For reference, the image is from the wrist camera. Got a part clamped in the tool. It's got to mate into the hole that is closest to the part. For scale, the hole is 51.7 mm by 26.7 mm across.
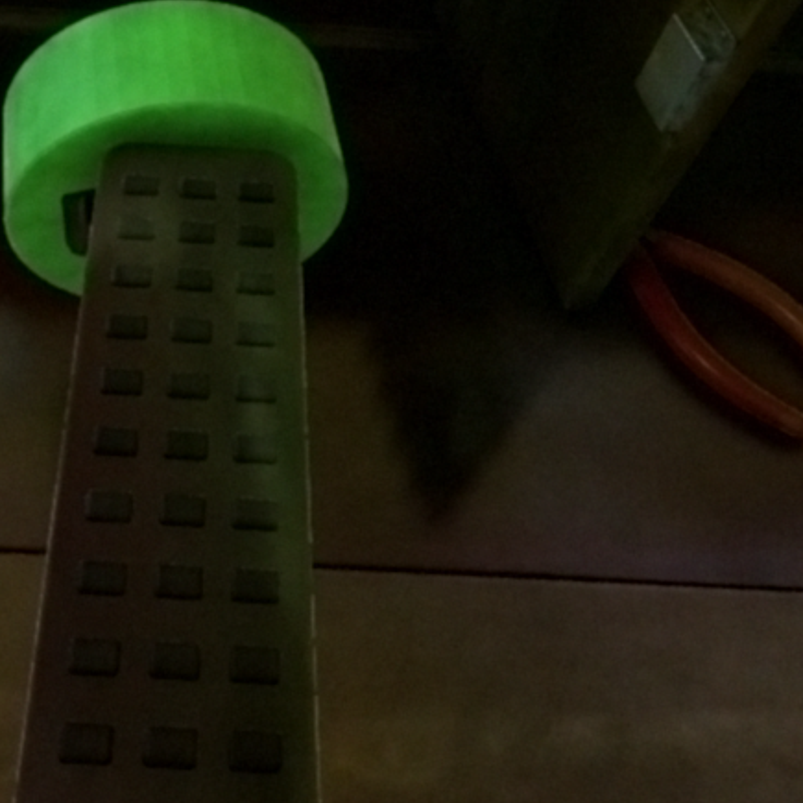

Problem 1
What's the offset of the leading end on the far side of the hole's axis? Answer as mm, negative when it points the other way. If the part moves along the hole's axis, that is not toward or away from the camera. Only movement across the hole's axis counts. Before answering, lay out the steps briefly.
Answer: Leading end at (198, 170), hole at (178, 218)
Gap along the axis ≈ 4.7 mm
Pushed straight in, it lands at (196, 155)
Its miss has a component of 60.3 px to the near side
Scale that way ≈ 2.36 px/mm
Offset = 60.3 / 2.36 = 25.6 mm
=> -25.6
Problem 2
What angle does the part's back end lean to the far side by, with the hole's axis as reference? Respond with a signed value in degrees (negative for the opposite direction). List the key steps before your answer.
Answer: If it were straight, the part would be seen about 52° from end-on
It's seen about 46° from end-on
Its back end leans 52 - 46 = 6° to the near side, so its leading end points to the far side
=> -6
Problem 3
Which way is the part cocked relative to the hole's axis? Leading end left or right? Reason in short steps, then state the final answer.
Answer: Leading end at (198, 170)
50 mm back along its center line: (190, 341)
If it were straight, that would be at (224, 352)
The difference has a component of 32.5 px left
At about 4.69 px/mm, that's 32.5 / 4.69 = 6.9 mm
Its back end leans asin(6.9 / 50) = 8° that way, so its leading end points right
=> Right
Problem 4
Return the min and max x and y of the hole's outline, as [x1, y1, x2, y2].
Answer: [77, 181, 280, 253]
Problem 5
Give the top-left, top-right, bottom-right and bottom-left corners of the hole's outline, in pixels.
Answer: (77, 194), (280, 181), (270, 240), (82, 253)
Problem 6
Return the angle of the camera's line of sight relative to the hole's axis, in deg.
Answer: 55°
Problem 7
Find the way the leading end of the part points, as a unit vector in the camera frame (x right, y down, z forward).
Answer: [0.03, -0.76, 0.65]
